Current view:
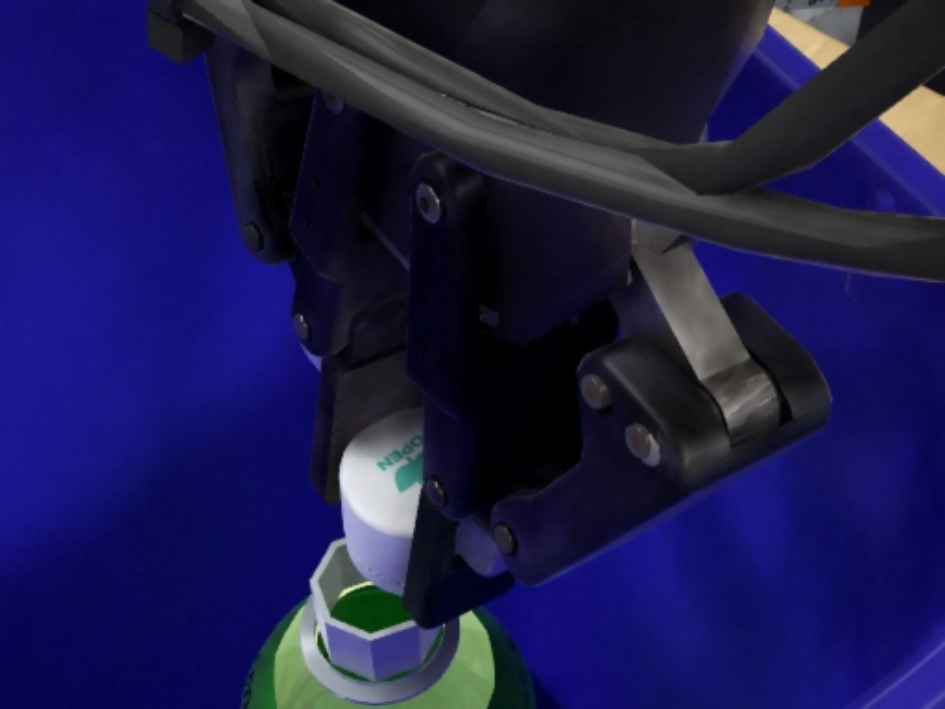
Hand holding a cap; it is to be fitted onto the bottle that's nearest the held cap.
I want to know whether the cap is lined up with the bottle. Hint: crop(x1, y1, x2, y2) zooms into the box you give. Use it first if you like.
crop(170, 329, 550, 709)
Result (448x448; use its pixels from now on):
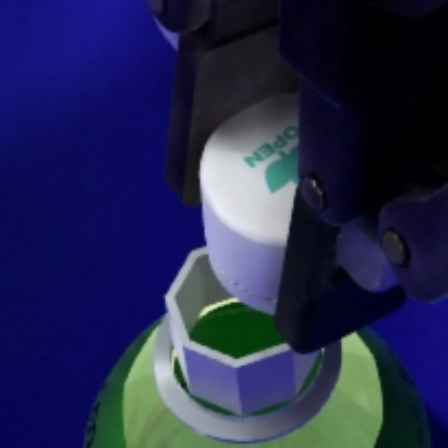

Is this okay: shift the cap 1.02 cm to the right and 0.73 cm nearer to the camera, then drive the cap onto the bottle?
Not yet. That move goes the wrong way. Swing the cap's tail end 3 degrees nearer to the camera, pivoting on its leading end. Shift the cap 1.02 cm to the left and 0.73 cm nearer to the camera. Then push it straight on.
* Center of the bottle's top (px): (240, 299)
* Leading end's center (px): (298, 240)
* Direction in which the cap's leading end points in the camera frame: [0.01, 0.64, 0.77]
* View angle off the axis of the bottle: 30 degrees
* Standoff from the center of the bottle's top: 0.46 cm
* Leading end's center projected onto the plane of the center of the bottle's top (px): (299, 254)
